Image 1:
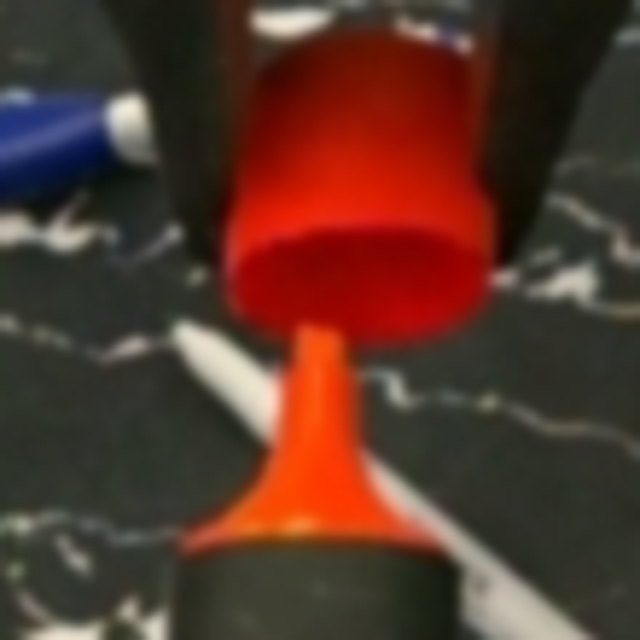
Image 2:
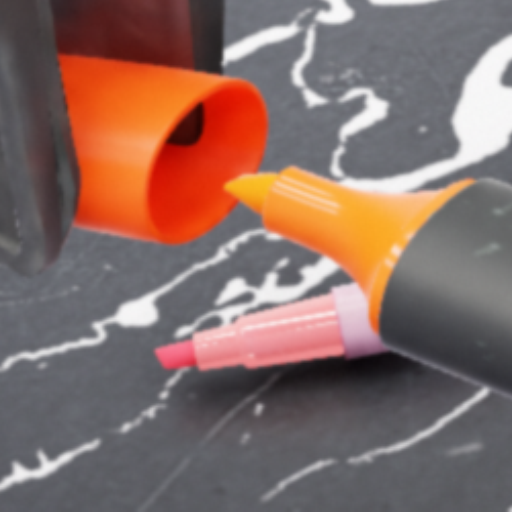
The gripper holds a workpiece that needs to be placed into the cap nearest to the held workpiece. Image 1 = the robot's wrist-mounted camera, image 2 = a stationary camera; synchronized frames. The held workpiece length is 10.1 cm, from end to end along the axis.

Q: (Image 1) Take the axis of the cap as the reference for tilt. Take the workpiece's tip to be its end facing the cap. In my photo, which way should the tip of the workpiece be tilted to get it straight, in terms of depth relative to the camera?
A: Away from the camera
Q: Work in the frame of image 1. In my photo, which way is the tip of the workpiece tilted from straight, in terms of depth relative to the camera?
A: Toward the camera
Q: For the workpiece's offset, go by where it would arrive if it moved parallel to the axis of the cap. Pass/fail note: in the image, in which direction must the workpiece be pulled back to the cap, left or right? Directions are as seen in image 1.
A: Right
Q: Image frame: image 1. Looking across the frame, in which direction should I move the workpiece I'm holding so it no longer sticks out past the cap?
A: To the right.
